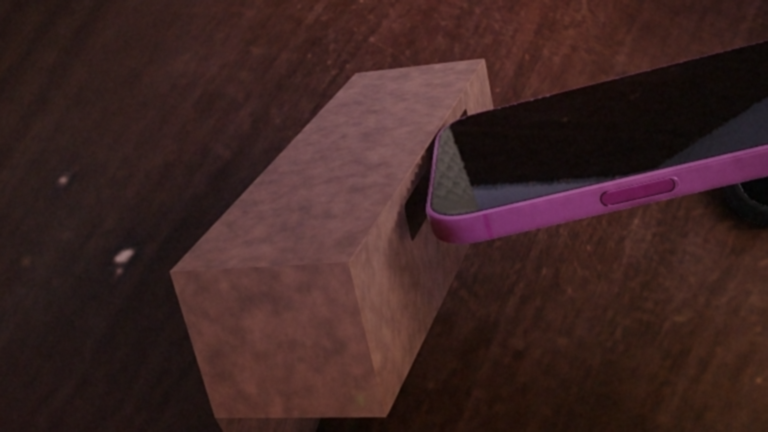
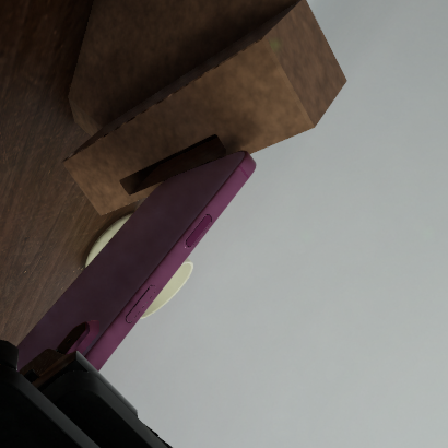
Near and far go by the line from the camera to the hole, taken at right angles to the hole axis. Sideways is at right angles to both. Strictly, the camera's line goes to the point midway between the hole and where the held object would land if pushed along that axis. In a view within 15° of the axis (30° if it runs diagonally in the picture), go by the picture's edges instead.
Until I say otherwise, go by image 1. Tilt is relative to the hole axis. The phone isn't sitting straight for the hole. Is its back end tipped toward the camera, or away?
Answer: Away
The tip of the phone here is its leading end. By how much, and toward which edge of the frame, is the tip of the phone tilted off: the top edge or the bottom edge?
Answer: 9° toward the bottom edge
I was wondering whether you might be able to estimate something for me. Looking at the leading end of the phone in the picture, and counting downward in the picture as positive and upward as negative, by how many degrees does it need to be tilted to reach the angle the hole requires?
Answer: -9°
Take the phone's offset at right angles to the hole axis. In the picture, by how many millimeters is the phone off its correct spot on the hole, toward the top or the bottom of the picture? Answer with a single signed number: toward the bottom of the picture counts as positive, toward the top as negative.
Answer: +3.4 mm
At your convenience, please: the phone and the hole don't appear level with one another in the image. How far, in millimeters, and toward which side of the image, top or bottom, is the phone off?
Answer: Toward the bottom, 3.4 mm
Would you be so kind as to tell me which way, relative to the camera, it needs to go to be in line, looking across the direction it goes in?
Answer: Away from the camera
